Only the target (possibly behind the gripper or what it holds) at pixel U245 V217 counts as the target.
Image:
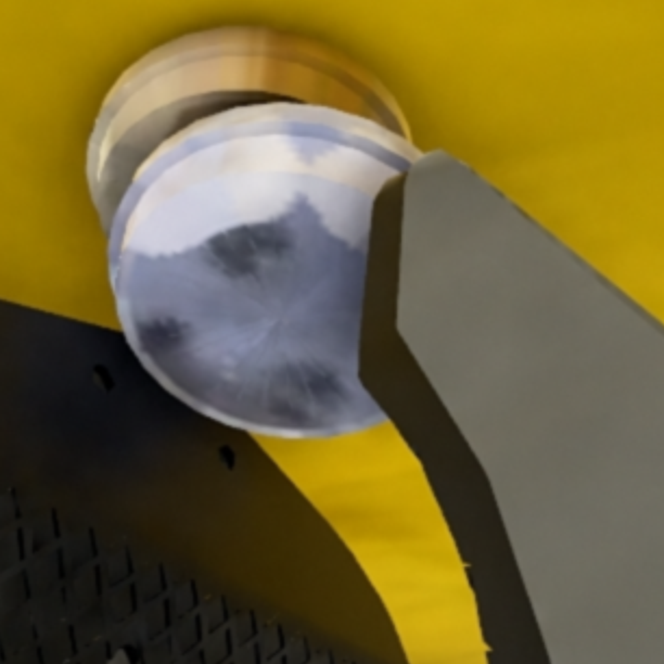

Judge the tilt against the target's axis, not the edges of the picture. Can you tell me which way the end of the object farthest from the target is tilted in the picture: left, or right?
Left

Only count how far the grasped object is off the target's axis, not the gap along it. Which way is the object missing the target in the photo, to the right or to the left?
It's missing it to the right.

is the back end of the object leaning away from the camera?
no

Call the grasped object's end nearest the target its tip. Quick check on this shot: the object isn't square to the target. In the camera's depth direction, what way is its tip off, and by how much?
Away from the camera, 7°
